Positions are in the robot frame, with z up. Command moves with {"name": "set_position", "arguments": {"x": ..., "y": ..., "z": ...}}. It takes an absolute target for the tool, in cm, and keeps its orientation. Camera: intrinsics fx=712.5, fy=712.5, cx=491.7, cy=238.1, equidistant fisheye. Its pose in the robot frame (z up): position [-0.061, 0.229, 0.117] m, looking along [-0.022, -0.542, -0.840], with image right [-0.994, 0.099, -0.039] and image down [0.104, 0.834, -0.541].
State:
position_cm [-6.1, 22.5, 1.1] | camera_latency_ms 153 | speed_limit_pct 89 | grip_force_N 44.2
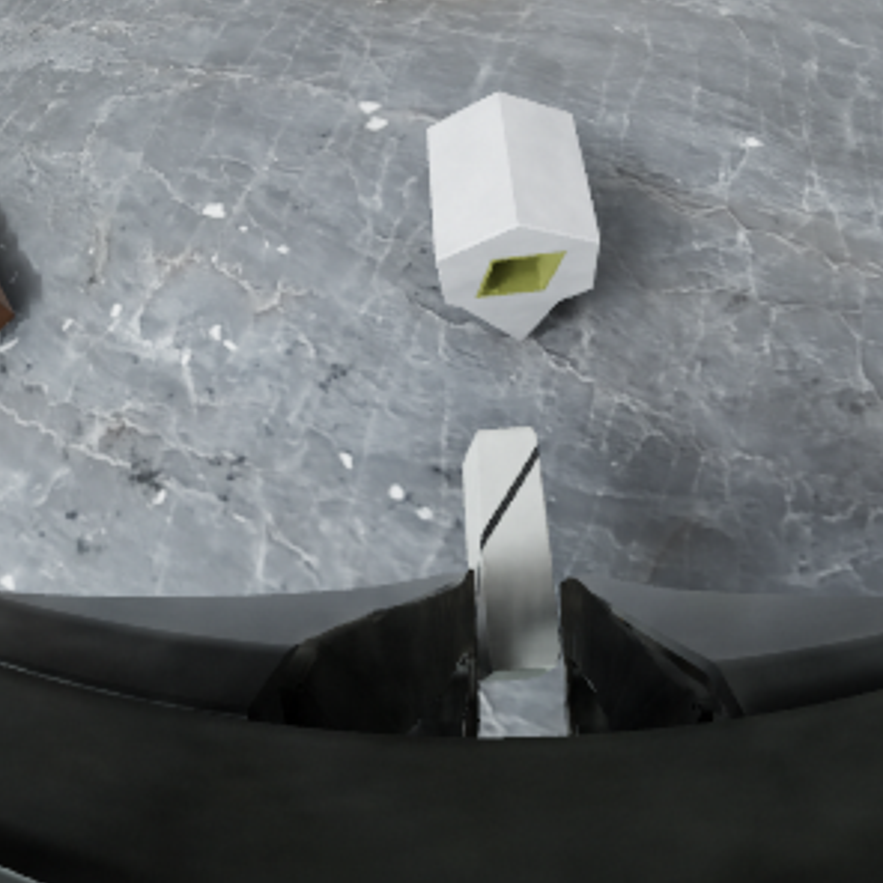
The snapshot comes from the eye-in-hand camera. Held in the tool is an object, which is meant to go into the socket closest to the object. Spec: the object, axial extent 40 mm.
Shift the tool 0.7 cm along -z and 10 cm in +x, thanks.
{"name": "set_position", "arguments": {"x": 3.9, "y": 22.5, "z": 0.4}}
